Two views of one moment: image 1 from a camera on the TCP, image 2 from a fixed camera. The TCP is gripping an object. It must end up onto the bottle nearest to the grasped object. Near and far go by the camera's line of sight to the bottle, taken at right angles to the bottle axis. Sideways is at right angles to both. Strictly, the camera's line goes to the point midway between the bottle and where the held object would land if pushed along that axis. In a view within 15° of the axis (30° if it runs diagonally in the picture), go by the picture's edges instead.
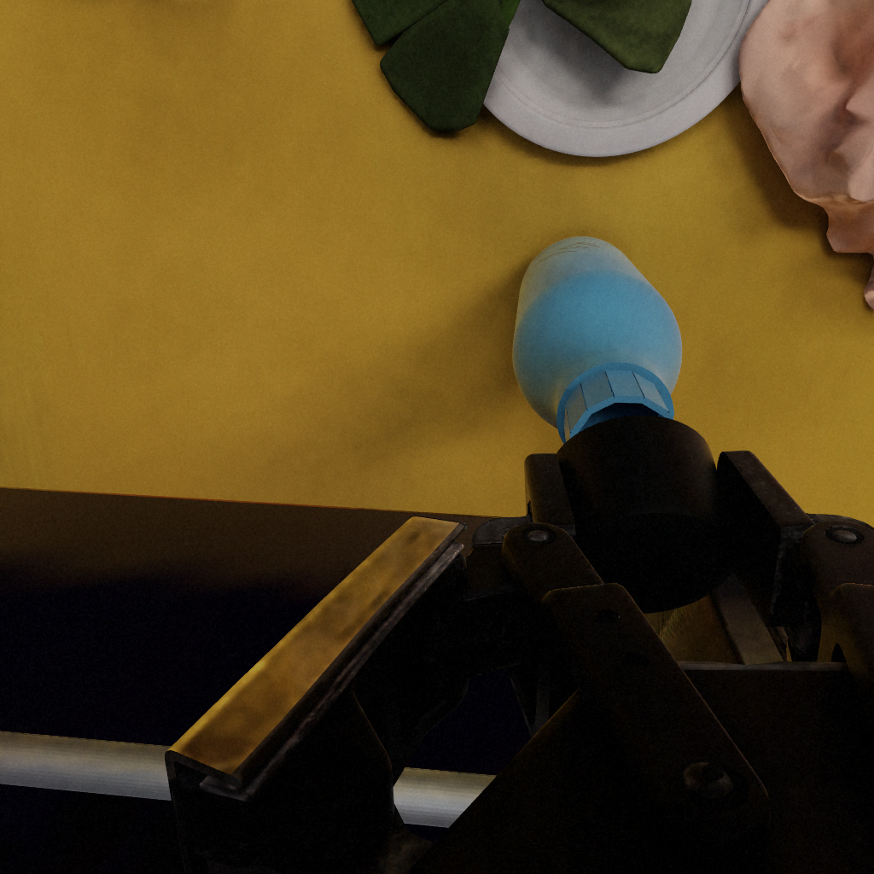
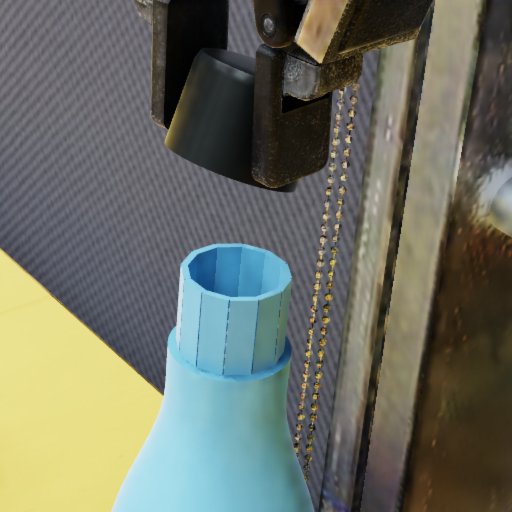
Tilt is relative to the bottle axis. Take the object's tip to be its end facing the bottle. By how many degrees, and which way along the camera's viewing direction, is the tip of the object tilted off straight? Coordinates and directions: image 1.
23° toward the camera

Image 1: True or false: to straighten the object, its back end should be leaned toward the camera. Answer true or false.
true

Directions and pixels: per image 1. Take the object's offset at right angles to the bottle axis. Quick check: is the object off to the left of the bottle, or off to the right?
It's off to the left.

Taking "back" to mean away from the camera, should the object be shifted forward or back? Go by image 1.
back
